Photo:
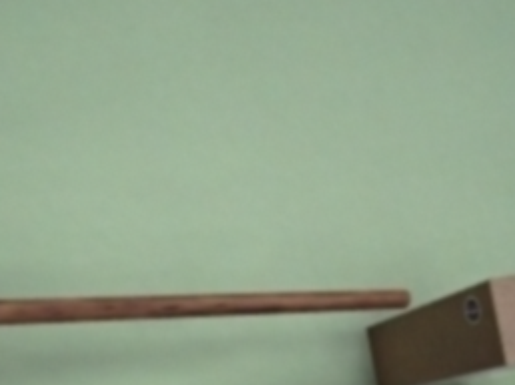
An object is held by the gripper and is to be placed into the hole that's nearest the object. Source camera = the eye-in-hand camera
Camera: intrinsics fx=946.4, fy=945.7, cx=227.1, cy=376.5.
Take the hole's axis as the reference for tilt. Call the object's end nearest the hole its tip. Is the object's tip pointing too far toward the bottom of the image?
Yes
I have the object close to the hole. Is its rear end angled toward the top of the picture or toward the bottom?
Top
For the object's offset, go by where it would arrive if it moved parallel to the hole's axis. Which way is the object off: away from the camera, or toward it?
away
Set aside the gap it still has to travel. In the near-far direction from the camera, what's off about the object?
It's too far from the camera.
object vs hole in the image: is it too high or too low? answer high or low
high
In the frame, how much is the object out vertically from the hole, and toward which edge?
5 mm, toward the top edge
